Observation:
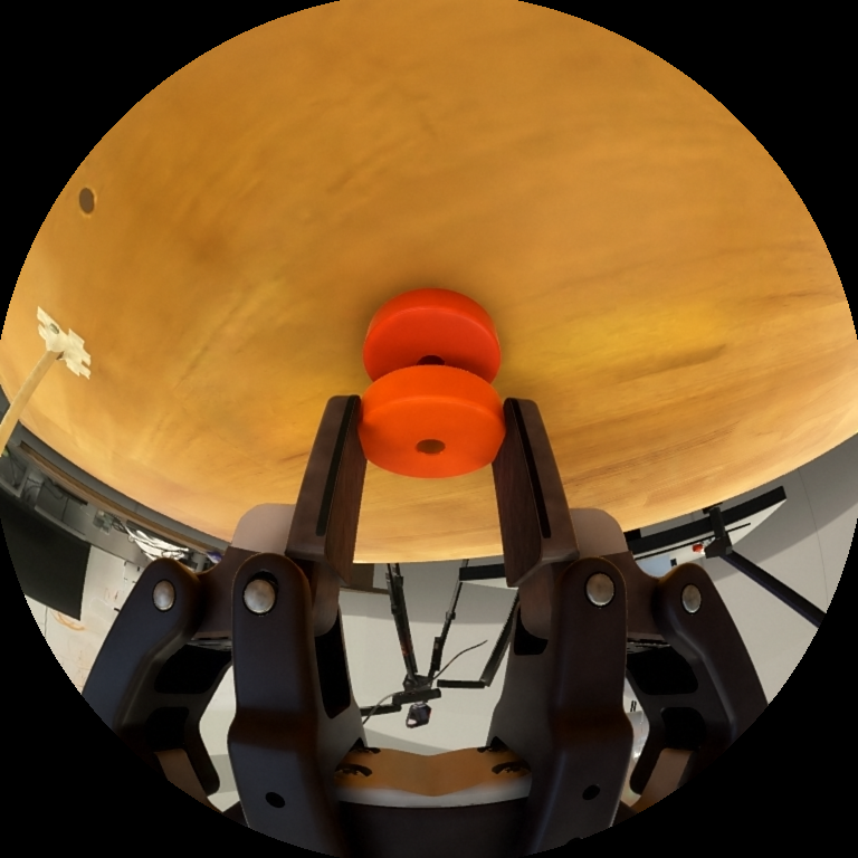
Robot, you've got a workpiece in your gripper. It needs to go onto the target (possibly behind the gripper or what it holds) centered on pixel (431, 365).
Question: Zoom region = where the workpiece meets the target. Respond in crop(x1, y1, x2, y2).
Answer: crop(320, 240, 580, 500)
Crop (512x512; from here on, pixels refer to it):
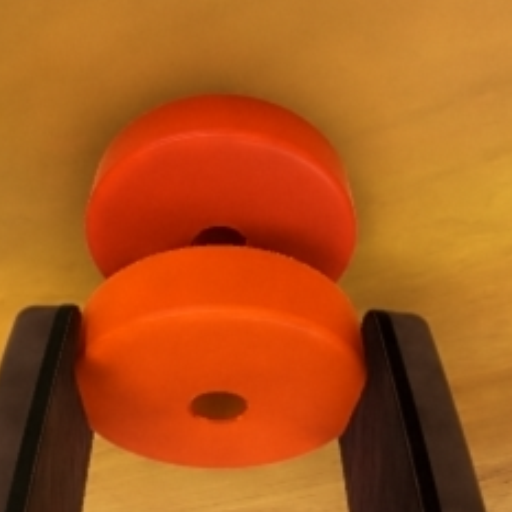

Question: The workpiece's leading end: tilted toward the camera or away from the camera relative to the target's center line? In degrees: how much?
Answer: 0 degrees

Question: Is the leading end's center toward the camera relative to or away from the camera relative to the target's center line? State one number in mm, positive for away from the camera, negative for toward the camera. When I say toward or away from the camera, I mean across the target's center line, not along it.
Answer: 7

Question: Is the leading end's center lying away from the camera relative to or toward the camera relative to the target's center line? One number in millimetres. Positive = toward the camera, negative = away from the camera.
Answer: -7
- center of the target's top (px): (220, 247)
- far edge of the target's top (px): (217, 331)
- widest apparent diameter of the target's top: 273 px
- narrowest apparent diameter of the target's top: 198 px
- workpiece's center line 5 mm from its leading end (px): (219, 376)
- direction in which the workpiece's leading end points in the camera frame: [0.01, -0.83, 0.56]
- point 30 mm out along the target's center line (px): (213, 454)
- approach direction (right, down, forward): [0.03, -0.83, 0.55]
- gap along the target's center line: 11 mm
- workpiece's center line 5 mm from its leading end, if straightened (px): (218, 376)
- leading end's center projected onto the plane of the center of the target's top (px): (221, 281)
